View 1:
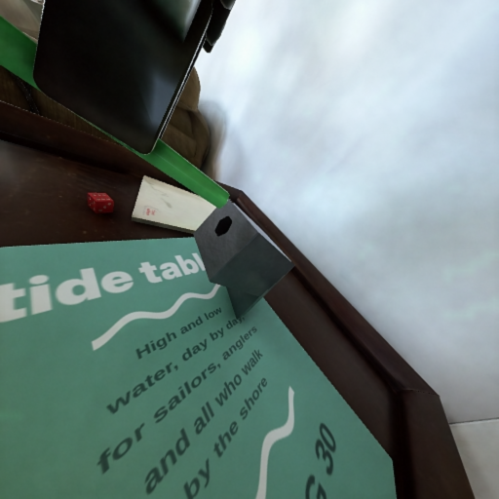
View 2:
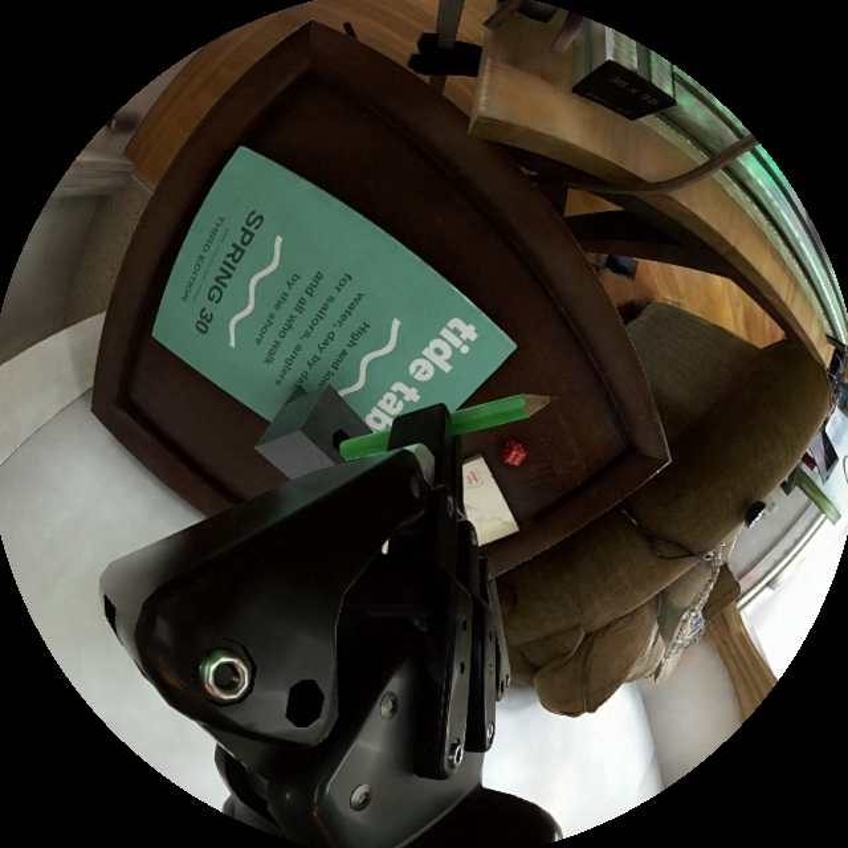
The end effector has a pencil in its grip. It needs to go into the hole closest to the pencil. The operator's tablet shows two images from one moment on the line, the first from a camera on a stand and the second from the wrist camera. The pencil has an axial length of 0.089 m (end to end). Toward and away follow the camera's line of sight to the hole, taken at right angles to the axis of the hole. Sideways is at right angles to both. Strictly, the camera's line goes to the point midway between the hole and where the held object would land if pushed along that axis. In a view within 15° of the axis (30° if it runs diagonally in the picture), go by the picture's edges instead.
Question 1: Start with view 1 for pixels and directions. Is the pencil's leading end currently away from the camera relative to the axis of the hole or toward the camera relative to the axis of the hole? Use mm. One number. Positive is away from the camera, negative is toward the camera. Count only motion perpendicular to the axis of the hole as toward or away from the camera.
-4.6
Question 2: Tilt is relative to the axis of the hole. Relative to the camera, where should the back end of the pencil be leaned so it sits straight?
Toward the camera
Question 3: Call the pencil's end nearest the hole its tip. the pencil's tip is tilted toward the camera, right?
yes
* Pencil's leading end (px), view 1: [223, 200]
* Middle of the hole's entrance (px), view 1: [223, 226]
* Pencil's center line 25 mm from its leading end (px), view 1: [167, 160]
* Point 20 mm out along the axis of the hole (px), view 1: [191, 203]
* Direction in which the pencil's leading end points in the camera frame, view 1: [0.68, 0.36, 0.63]
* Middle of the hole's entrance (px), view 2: [341, 441]
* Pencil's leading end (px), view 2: [345, 450]
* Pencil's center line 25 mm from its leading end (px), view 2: [393, 438]
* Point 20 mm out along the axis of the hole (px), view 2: [371, 433]
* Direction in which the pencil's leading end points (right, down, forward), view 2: [-0.90, 0.23, 0.36]
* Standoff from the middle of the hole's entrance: 11.4 mm
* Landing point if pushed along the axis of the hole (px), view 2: [329, 454]
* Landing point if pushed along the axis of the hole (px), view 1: [238, 214]
